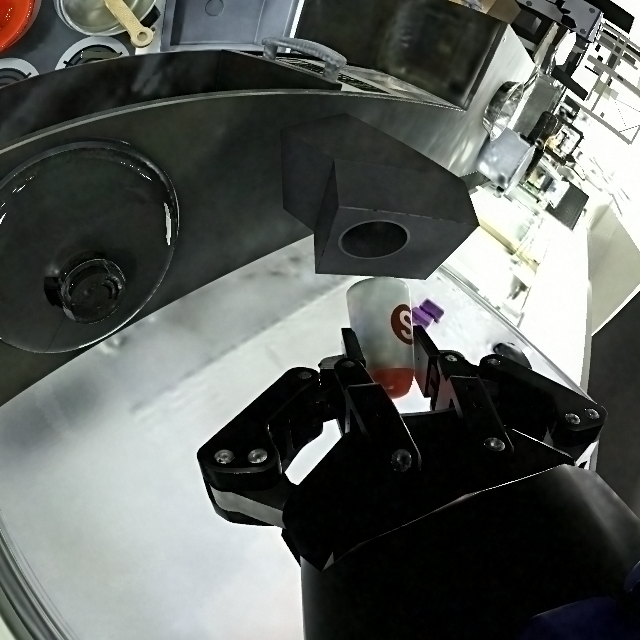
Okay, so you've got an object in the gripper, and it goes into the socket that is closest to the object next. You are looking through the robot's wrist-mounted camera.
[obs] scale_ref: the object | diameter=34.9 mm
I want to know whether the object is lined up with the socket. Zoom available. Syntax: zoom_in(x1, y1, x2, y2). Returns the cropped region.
zoom_in(280, 160, 540, 420)
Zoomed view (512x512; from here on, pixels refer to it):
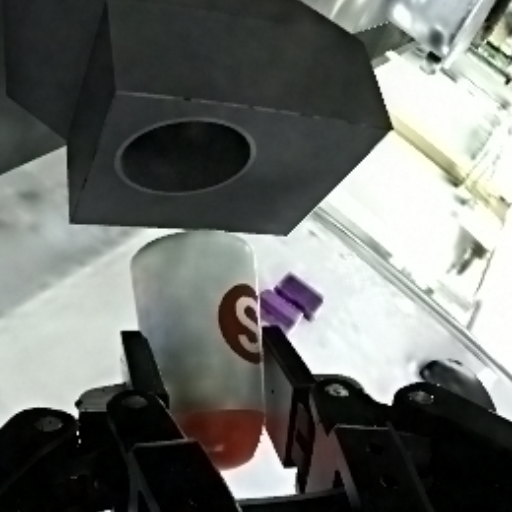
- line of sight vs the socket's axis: 58°
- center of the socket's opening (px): (185, 159)
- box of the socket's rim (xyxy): [120, 121, 250, 192]
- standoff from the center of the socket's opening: 30.2 mm
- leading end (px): (191, 252)
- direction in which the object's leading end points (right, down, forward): [-0.04, -0.95, 0.32]
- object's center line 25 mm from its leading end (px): (201, 339)
